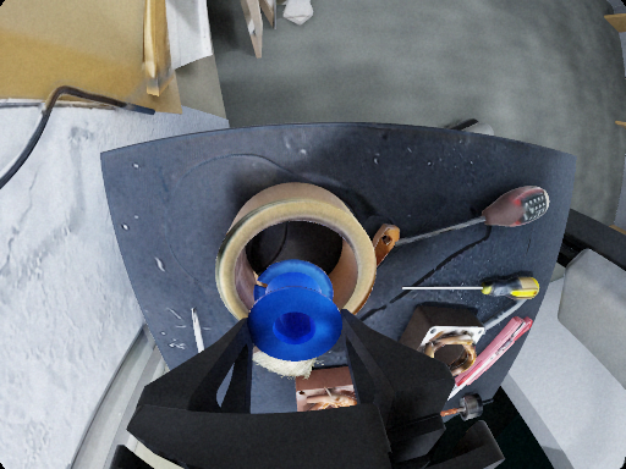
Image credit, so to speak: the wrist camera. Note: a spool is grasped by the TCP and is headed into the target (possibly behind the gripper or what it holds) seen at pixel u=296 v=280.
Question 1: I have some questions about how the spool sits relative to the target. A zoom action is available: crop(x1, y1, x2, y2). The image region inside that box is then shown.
crop(170, 160, 410, 400)
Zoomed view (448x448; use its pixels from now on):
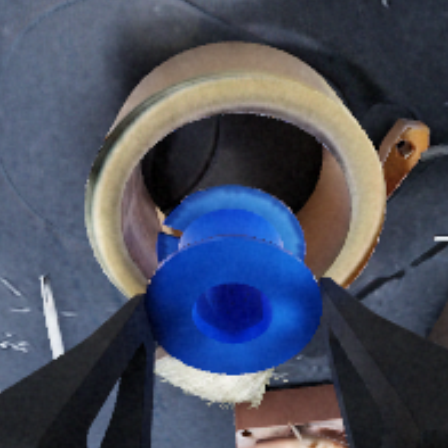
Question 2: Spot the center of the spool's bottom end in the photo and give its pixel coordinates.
(230, 251)
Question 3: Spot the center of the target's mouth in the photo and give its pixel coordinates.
(235, 224)
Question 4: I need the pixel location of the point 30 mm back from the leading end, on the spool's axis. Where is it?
(232, 306)
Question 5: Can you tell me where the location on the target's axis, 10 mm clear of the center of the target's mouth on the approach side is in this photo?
(237, 241)
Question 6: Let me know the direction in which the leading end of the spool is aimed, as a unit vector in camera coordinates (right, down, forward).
[-0.08, -0.33, 0.94]
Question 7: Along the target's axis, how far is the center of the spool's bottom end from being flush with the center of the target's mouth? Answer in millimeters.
3.6 mm
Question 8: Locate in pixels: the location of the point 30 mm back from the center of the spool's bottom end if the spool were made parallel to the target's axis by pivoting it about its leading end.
(234, 309)
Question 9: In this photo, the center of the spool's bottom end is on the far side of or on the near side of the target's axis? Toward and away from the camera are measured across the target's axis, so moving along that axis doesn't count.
far side
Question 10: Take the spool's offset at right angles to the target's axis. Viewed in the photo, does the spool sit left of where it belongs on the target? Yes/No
Yes
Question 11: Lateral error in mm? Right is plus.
-2.3 mm
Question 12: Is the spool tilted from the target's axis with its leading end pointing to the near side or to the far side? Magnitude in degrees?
far side, 3°
